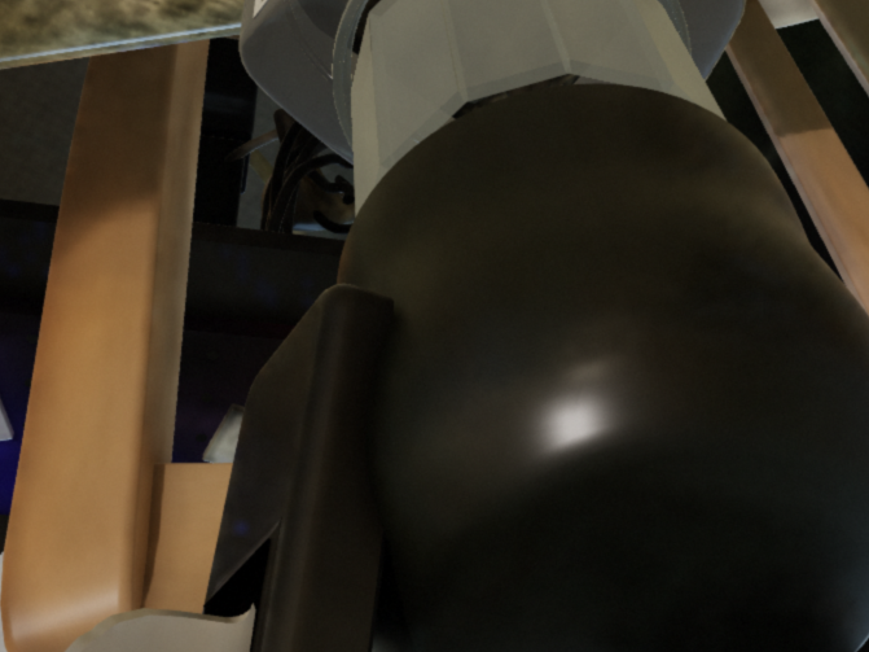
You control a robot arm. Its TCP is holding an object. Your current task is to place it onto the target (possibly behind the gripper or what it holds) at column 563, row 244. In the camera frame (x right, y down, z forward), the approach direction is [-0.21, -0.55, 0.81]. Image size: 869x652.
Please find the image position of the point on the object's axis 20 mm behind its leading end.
(612, 425)
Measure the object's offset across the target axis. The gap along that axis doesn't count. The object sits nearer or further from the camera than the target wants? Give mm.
Further, 3.0 mm.
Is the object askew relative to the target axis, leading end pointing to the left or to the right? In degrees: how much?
0.0°
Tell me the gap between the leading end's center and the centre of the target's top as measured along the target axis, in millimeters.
3.5
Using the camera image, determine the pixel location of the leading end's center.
(573, 287)
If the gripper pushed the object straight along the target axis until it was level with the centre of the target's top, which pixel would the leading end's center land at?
(568, 267)
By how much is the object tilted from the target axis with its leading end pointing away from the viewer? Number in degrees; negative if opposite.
-2.9
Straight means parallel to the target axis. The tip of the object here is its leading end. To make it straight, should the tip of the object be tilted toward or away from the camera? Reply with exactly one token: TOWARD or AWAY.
AWAY
